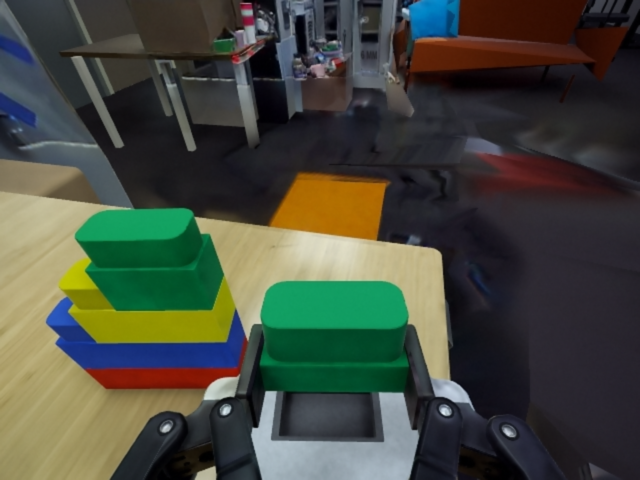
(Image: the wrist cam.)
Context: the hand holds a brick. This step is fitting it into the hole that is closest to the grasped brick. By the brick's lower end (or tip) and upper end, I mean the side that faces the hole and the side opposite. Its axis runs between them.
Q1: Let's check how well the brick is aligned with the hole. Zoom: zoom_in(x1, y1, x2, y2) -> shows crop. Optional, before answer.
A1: zoom_in(220, 210, 490, 480)
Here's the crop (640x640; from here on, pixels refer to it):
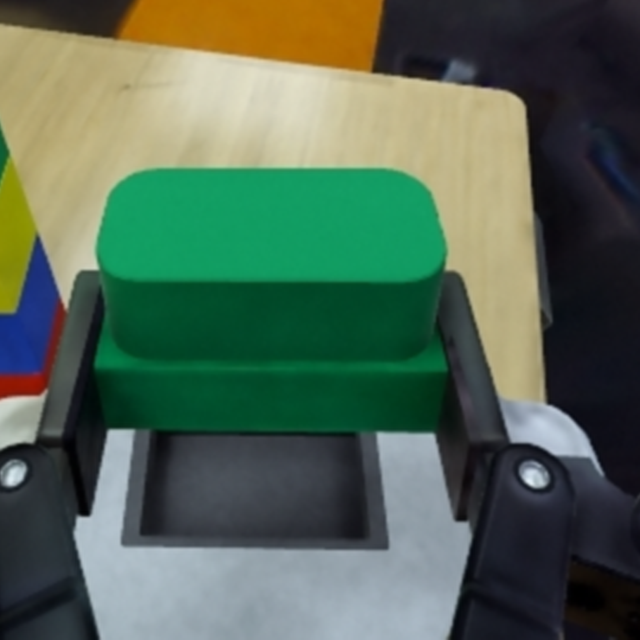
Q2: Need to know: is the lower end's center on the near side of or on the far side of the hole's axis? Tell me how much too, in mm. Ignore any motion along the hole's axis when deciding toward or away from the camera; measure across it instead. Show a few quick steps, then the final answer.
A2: Lower end at (269, 359), hole at (254, 473)
Gap along the axis ≈ 92.6 mm
Pushed straight in, it lands at (271, 517)
Its miss has a component of 43.6 px to the near side
Scale that way ≈ 3.72 px/mm
Offset = 43.6 / 3.72 = 11.7 mm
Answer: near side, 11.7 mm
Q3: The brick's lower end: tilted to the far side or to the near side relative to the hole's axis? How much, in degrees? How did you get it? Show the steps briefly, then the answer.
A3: Lower end at (269, 359)
30 mm back along its center line: (269, 256)
If it were straight, that would be at (268, 276)
The difference has a component of 21.4 px to the far side
At about 4.77 px/mm, that's 21.4 / 4.77 = 4.5 mm
Its upper end leans asin(4.5 / 30) = 9° that way, so its lower end points to the near side
Answer: near side, 9 degrees
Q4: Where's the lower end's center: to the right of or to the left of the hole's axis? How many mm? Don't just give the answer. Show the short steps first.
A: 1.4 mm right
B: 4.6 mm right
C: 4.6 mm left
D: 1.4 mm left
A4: Lower end at (269, 359), hole at (254, 473)
Gap along the axis ≈ 92.6 mm
Pushed straight in, it lands at (271, 517)
Its miss has a component of 15.6 px right
Scale that way ≈ 3.4 px/mm
Offset = 15.6 / 3.4 = 4.6 mm
Answer: B
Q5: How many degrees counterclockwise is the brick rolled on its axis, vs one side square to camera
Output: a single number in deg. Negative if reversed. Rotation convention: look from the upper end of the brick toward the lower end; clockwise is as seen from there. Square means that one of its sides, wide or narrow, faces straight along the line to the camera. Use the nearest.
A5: 0
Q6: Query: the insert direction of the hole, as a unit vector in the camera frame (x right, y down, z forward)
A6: [0.03, 0.75, 0.66]
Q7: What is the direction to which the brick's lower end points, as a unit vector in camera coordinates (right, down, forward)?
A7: [0.03, 0.84, 0.54]
